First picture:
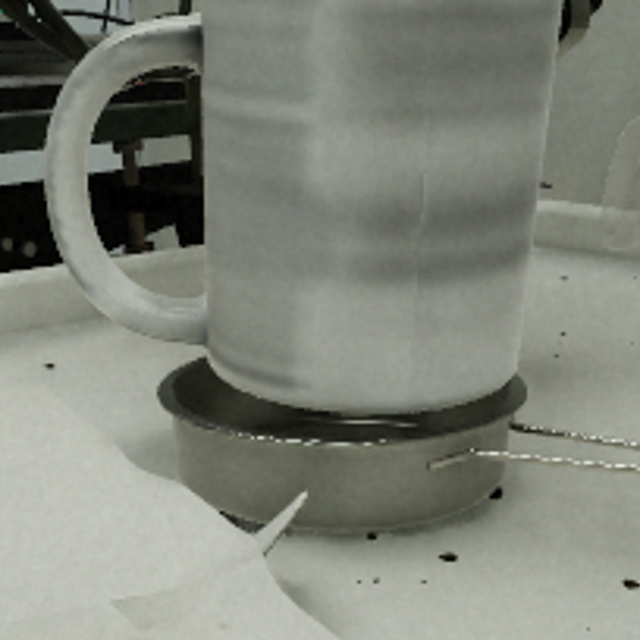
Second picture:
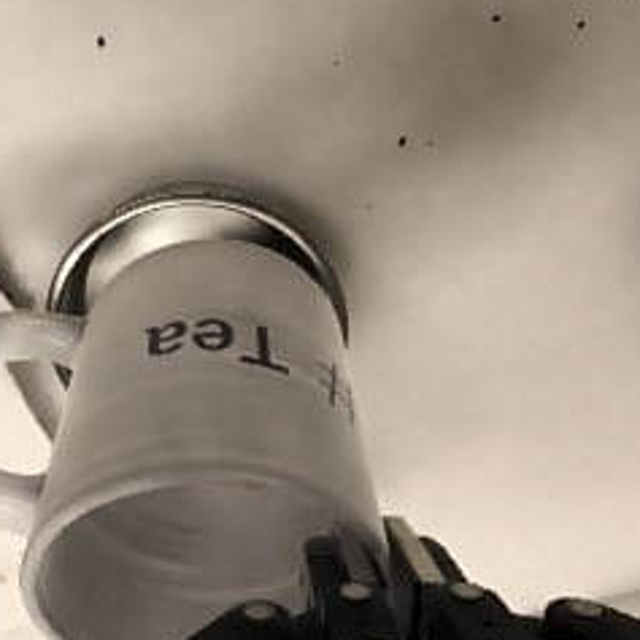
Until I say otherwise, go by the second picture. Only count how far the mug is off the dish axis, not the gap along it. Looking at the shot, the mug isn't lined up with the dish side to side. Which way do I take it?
Left
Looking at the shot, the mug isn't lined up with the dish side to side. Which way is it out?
Right
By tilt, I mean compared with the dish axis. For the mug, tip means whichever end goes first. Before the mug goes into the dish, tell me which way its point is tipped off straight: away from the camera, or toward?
Toward
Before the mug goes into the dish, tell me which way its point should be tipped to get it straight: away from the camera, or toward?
Away
